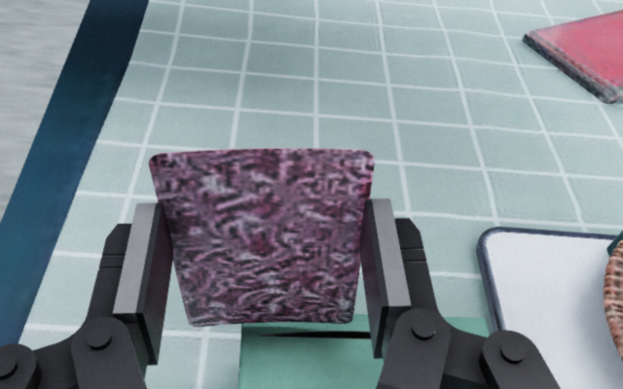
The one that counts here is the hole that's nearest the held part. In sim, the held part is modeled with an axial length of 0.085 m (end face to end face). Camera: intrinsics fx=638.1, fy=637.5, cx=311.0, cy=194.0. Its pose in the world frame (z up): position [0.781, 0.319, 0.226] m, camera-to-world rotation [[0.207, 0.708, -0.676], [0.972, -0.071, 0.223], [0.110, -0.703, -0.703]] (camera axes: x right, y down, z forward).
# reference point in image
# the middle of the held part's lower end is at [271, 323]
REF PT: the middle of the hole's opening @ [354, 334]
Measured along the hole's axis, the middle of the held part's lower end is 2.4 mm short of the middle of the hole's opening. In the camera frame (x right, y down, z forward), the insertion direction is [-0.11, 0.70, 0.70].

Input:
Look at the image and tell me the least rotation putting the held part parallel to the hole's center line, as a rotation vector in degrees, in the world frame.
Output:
[-6, -3, 0]

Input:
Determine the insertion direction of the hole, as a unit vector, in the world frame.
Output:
[0.00, 0.00, -1.00]

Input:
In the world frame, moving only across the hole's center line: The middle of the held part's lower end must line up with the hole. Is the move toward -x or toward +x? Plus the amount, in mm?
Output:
+x, 6.9 mm

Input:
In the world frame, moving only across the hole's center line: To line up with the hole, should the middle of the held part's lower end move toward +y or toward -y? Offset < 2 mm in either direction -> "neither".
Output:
+y

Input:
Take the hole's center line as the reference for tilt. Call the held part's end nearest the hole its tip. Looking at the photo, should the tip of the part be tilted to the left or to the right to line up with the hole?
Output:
To the left.

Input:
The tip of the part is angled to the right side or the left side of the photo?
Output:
It is angled to the right side.

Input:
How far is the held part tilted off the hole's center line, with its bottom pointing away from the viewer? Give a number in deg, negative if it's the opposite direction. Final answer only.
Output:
5

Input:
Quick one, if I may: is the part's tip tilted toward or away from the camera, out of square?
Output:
Away

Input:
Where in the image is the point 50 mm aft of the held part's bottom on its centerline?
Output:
[266, 236]

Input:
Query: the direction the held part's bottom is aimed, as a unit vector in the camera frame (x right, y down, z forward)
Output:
[-0.02, 0.65, 0.76]

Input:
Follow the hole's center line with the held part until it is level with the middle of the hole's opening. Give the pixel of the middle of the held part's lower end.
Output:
[270, 327]
